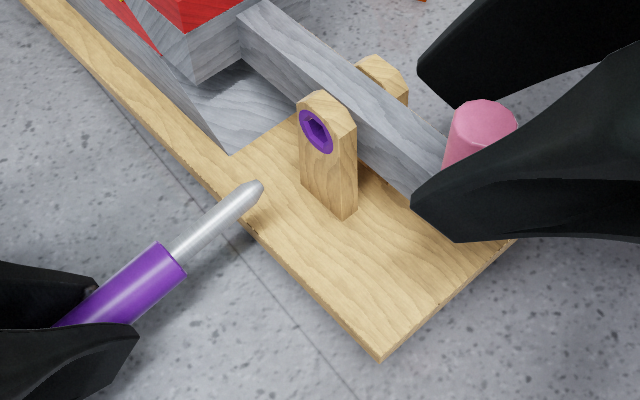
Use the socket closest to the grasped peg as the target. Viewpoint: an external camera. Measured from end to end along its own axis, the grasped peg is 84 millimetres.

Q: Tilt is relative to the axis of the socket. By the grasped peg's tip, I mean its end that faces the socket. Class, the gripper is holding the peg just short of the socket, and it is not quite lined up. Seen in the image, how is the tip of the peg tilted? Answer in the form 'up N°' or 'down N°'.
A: up 5°
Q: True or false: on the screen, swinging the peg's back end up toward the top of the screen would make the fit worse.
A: False
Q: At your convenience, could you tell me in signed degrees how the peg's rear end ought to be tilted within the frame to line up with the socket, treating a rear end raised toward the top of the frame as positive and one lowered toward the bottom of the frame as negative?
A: +5°
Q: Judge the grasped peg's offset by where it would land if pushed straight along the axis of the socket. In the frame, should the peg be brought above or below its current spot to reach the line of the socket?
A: Above
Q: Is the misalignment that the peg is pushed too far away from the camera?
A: Yes
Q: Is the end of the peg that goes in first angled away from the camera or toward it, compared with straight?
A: toward
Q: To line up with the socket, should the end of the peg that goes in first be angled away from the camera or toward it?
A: away
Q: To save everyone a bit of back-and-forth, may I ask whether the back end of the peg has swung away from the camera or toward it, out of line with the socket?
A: Away
